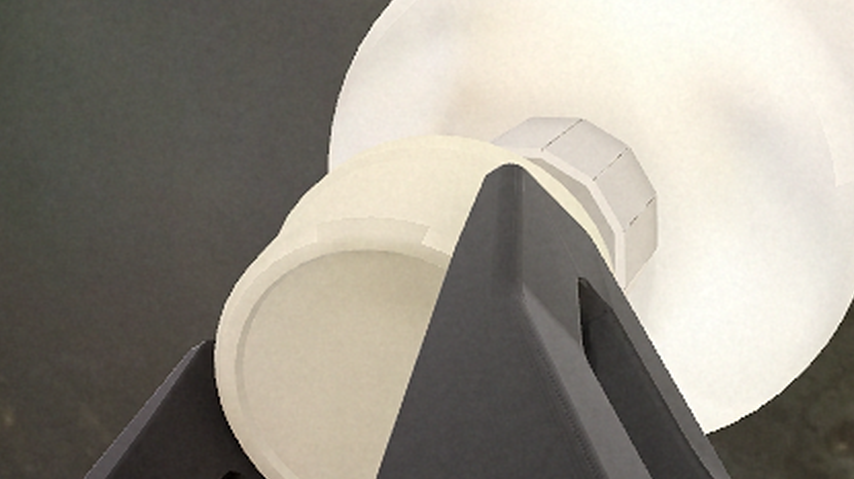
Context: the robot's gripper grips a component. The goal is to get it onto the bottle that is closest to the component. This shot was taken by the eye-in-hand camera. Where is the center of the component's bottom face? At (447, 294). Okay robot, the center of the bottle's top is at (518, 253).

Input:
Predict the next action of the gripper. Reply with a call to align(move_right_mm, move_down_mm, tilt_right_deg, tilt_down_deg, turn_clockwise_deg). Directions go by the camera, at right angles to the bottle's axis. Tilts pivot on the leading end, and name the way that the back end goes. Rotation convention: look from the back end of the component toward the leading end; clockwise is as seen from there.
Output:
align(-4.0, 7.1, -6, -4, 0)
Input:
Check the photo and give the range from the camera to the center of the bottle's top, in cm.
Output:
20.2 cm
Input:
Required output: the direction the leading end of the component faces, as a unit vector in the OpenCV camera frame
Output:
[0.21, -0.29, 0.93]
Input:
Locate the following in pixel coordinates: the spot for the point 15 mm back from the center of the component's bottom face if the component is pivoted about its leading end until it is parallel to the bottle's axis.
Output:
(397, 339)
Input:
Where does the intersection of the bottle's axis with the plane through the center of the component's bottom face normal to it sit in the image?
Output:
(416, 348)
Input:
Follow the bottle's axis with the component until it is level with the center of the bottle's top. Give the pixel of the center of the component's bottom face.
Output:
(545, 208)
